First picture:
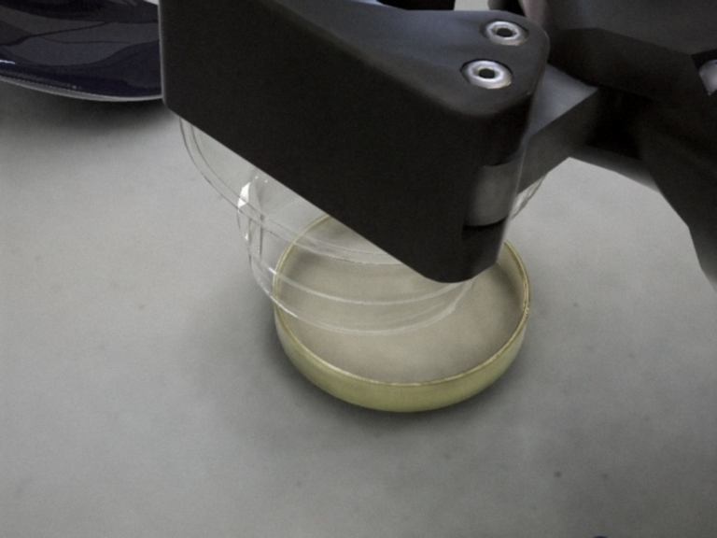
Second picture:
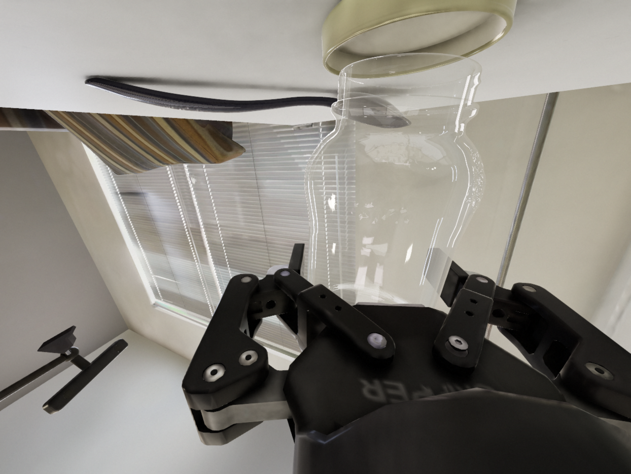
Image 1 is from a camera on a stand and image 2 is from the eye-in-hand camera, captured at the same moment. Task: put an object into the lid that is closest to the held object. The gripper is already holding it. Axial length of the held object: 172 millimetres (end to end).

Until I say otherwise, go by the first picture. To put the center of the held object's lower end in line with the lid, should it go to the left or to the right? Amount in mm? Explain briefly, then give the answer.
Leading end at (363, 257), lid at (401, 284)
Gap along the axis ≈ 4.1 mm
Pushed straight in, it lands at (363, 268)
Its miss has a component of 37.8 px to the left
Scale that way ≈ 3.88 px/mm
Offset = 37.8 / 3.88 = 9.7 mm
Final answer: 9.7 mm right
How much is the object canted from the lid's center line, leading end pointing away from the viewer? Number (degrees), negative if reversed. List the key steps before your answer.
Leading end at (363, 257)
10 mm back along its center line: (366, 227)
If it were straight, that would be at (363, 229)
The difference has a component of 2.7 px away from the viewer
At about 2.8 px/mm, that's 2.7 / 2.8 = 1.0 mm
Its tail end leans asin(1.0 / 10) = 6° that way, so its leading end points toward the viewer
Final answer: -6
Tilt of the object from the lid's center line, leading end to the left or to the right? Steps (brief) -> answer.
Leading end at (363, 257)
10 mm back along its center line: (366, 227)
If it were straight, that would be at (363, 229)
The difference has a component of 2.7 px to the right
At about 4.0 px/mm, that's 2.7 / 4.0 = 0.7 mm
Its tail end leans asin(0.7 / 10) = 4° that way, so its leading end points to the left
Final answer: left
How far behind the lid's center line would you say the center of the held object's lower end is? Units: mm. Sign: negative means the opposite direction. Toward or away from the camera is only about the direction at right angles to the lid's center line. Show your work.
The first picture: leading end at (363, 257), lid at (401, 284)
The second picture: leading end at (404, 73), lid at (405, 55)
Let g be the gap along the axis, d the offset away from the first picture's camera, and s the offset to the right in the first picture
s ≈ -9.7 mm
In the first picture it looks 6.4 mm out along the axis: 0.68 g + 0.74 d + 0.02 s = 6.4
In the second picture it looks 6.7 mm out along the axis: 0.97 g + 0.13 d - 0.21 s = 6.7
Solving: g = 4.1 mm, d = 5.1 mm
Final answer: 5.1
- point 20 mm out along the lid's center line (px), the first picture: (403, 228)
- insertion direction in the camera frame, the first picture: [0.00, 0.69, 0.73]
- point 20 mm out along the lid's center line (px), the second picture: (401, 111)
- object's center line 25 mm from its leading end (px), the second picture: (394, 135)
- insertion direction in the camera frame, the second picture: [-0.07, -0.92, -0.38]
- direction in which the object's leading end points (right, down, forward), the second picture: [0.04, -0.91, -0.41]
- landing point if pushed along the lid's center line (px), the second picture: (405, 62)
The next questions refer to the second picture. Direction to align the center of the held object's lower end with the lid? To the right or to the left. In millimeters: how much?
0.5 mm left
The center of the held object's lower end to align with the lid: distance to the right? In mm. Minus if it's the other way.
-0.5
